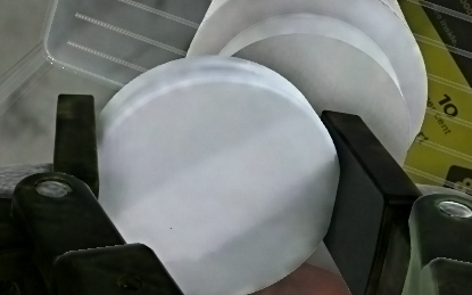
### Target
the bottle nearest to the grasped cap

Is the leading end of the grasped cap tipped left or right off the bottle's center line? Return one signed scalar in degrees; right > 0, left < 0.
-15

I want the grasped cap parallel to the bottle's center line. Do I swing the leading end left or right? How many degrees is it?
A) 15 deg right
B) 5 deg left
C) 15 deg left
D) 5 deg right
A

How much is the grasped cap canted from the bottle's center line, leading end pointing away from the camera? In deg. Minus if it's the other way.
-3

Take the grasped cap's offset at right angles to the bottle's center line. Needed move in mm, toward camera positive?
7 mm

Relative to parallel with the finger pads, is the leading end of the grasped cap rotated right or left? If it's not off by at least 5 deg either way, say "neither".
neither
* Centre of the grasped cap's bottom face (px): (203, 167)
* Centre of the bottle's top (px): (298, 134)
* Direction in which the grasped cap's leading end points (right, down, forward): [0.00, -0.39, 0.92]
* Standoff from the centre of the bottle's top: 8 mm
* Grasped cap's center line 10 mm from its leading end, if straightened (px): (197, 189)
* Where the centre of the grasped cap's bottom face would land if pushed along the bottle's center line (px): (207, 151)
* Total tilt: 15 deg
